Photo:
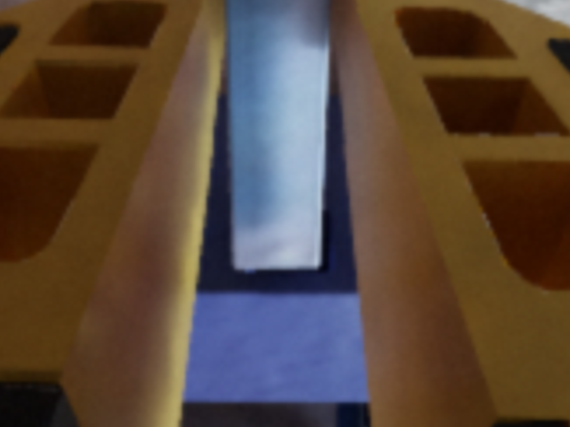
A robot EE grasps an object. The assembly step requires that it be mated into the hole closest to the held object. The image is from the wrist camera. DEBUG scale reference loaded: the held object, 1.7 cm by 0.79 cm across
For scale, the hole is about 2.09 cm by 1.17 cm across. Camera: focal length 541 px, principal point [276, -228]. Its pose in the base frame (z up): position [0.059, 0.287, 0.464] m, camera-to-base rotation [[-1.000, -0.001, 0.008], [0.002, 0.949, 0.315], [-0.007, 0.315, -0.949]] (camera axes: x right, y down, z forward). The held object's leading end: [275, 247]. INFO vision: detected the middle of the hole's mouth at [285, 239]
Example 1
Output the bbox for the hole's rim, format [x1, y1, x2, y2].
[236, 210, 335, 271]

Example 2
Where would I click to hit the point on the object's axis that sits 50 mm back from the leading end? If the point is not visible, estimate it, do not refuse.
[277, 48]

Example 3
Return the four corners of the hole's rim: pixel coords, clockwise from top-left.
[240, 210], [330, 211], [335, 271], [236, 271]

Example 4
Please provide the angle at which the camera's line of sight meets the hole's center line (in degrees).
31°

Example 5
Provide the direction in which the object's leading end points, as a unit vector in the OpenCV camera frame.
[0.00, 0.95, 0.31]

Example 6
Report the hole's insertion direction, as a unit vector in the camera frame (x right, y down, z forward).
[0.00, 0.95, 0.31]

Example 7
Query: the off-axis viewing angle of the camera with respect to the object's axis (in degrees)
31°

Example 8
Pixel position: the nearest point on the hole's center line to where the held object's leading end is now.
[286, 204]

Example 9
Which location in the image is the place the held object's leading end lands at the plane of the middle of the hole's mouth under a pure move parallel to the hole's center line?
[276, 283]

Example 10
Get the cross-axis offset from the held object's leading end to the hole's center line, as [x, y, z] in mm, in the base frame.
[-2.1, 0.0, -7.9]

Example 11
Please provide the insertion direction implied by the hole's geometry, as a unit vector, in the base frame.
[0.00, 1.00, 0.00]

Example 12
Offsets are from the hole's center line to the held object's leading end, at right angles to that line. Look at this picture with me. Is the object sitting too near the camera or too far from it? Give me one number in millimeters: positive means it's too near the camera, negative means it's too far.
+8 mm

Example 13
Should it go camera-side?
No.

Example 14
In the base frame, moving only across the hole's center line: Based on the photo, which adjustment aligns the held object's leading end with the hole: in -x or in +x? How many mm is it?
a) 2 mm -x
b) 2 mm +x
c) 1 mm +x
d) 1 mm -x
a

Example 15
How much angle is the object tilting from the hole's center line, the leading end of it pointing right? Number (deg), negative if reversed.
0

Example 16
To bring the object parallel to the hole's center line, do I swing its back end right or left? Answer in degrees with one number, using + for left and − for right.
0

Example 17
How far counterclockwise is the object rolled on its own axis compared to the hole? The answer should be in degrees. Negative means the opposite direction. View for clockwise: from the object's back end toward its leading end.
1
